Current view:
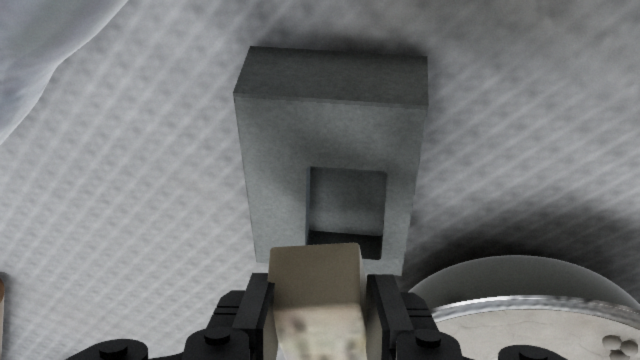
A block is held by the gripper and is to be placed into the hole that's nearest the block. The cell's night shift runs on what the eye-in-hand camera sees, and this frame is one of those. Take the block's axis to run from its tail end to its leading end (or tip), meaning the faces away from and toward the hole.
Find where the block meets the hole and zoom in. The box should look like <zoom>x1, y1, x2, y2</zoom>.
<zoom>140, 30, 470, 360</zoom>
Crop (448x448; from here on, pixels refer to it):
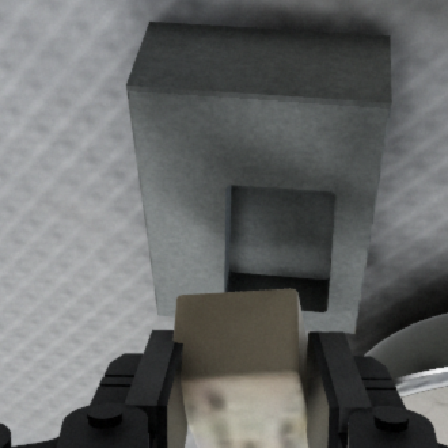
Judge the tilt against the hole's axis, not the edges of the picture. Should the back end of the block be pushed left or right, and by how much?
Left, 6°
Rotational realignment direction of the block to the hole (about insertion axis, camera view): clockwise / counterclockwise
clockwise
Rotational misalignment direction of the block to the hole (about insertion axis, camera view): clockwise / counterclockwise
counterclockwise
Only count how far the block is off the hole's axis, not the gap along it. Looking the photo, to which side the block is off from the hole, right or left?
Left
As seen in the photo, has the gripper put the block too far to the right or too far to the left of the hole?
It has put it too far to the left.
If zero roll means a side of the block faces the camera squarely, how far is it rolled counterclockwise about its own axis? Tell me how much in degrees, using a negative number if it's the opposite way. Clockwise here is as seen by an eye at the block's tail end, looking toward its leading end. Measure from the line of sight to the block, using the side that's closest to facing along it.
8
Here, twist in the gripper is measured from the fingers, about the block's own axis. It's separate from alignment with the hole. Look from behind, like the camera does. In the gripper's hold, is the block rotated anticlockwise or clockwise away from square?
It's rotated anticlockwise by 8 degrees.
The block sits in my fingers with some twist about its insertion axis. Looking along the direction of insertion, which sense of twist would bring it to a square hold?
Clockwise
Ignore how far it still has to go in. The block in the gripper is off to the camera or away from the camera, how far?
To the camera, 2.7 mm.
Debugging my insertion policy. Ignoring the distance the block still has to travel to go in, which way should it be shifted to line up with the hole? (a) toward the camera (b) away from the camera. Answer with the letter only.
b
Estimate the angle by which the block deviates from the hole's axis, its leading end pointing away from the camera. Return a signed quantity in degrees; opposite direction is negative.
-7
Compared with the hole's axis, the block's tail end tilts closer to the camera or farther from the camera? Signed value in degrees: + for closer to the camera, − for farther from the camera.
-7
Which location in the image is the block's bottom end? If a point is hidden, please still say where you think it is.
(248, 341)
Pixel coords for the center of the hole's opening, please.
(277, 252)
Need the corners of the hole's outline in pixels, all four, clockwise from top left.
(219, 183), (340, 192), (326, 312), (224, 303)
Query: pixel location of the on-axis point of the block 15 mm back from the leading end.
(247, 408)
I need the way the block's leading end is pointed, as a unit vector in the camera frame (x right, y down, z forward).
[0.02, -0.80, 0.60]
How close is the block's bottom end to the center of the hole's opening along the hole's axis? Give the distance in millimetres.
28.0 mm
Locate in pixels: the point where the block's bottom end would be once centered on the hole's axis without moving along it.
(266, 350)
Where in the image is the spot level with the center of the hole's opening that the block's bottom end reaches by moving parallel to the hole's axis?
(261, 243)
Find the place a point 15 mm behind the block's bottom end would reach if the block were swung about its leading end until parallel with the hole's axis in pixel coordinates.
(239, 403)
